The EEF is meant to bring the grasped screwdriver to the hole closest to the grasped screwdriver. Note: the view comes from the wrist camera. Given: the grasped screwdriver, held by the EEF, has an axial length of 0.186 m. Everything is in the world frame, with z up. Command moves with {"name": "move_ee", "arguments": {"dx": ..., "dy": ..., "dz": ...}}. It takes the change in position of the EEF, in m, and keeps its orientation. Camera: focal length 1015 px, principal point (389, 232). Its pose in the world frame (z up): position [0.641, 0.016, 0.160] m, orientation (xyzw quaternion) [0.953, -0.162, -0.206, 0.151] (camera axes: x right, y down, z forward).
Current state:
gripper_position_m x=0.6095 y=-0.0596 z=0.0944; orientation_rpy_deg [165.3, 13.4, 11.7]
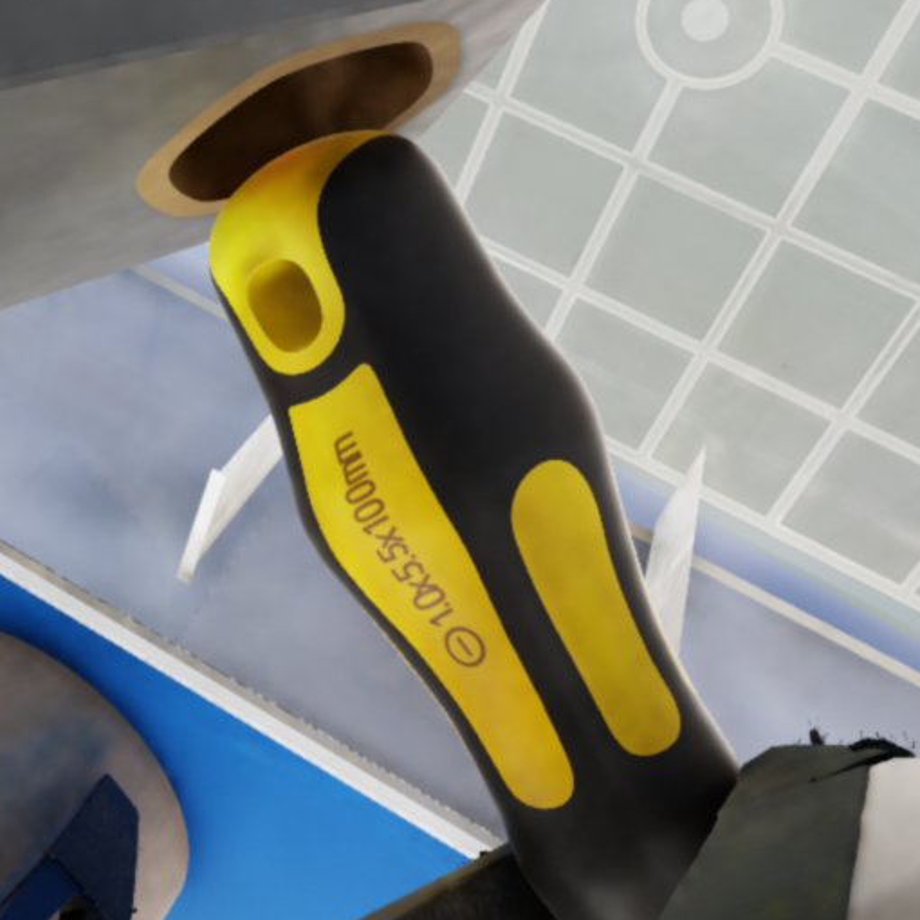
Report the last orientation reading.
[165.3, 13.4, 11.7]
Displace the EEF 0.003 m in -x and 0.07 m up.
{"name": "move_ee", "arguments": {"dx": -0.0030, "dy": 0.0000, "dz": 0.0700}}
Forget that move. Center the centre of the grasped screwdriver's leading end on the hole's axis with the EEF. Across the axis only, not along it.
{"name": "move_ee", "arguments": {"dx": 0.0040, "dy": 0.0021, "dz": 0.0026}}
